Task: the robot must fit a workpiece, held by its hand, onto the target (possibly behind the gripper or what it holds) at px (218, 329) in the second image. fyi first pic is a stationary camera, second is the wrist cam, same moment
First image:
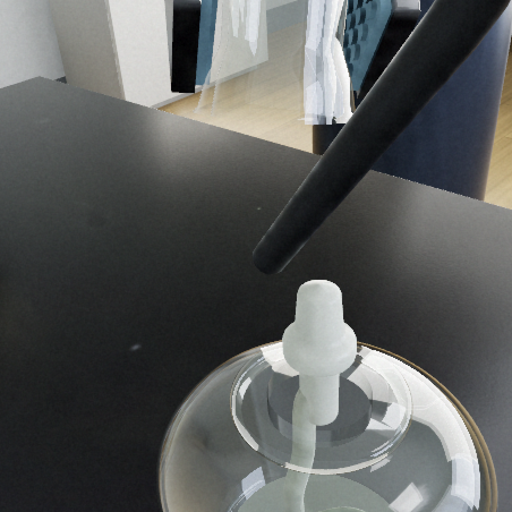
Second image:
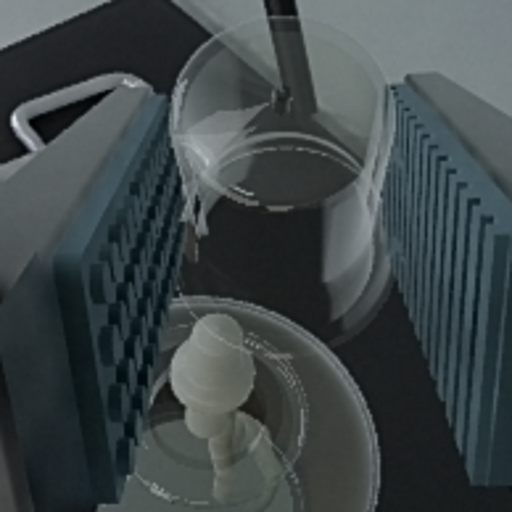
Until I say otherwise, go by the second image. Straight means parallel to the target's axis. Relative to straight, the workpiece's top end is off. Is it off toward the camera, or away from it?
toward
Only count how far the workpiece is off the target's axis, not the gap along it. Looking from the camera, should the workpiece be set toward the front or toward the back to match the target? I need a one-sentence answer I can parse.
It should be set toward the back.
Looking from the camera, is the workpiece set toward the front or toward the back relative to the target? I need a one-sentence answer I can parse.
It is set toward the front.
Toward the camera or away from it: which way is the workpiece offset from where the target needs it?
Toward
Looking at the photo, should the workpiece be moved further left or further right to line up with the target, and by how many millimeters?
Further left, 9 mm
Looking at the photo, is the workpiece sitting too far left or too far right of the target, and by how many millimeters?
Too far right, 9 mm
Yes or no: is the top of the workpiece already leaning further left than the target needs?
yes
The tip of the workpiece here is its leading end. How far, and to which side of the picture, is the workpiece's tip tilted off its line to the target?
6.1° to the right
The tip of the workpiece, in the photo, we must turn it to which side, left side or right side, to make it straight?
left
